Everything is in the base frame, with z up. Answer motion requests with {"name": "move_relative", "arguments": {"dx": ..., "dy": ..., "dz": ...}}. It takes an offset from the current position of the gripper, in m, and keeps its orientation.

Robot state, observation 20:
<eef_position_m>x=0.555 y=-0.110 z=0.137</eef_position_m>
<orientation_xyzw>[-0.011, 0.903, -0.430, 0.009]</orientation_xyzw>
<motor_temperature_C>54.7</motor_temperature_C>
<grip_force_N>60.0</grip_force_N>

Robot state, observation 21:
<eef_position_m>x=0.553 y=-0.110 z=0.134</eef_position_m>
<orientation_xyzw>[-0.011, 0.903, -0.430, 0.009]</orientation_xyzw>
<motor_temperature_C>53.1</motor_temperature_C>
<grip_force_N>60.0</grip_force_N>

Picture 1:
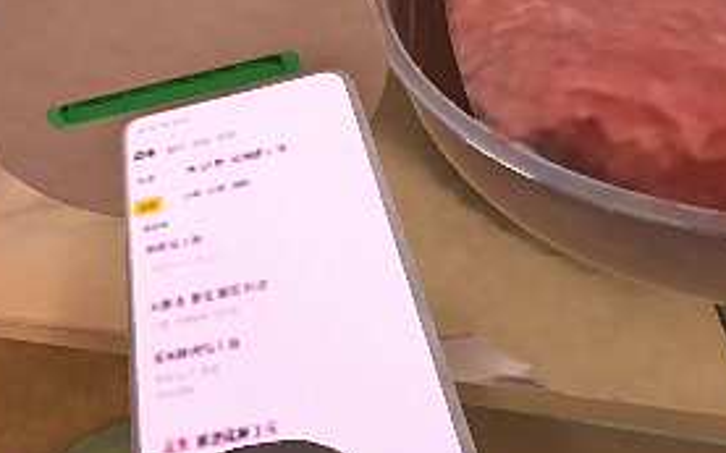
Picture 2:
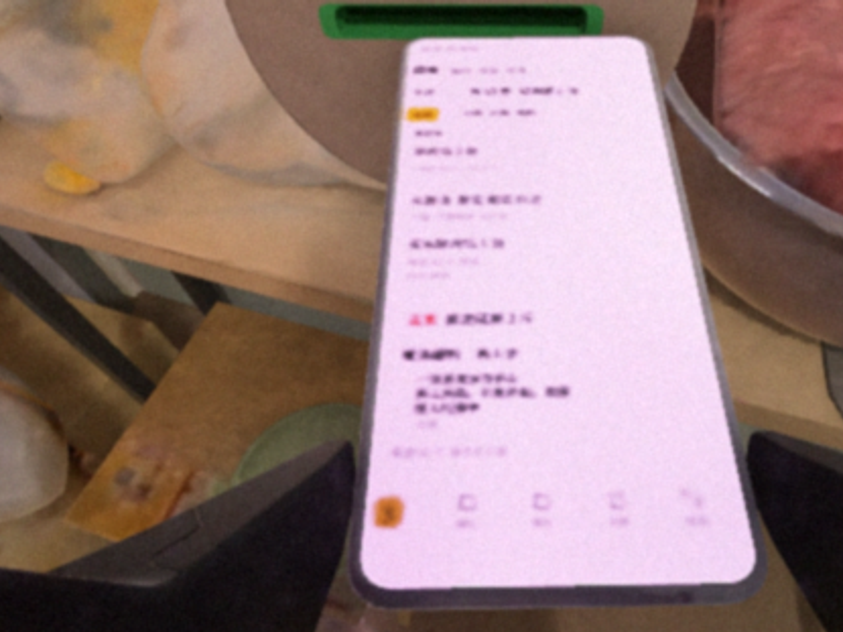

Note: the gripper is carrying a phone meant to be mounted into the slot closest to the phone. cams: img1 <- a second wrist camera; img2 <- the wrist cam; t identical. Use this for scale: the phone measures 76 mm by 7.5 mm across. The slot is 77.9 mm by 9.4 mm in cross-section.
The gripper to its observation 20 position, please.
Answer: {"name": "move_relative", "arguments": {"dx": 0.002, "dy": 0.000, "dz": 0.003}}
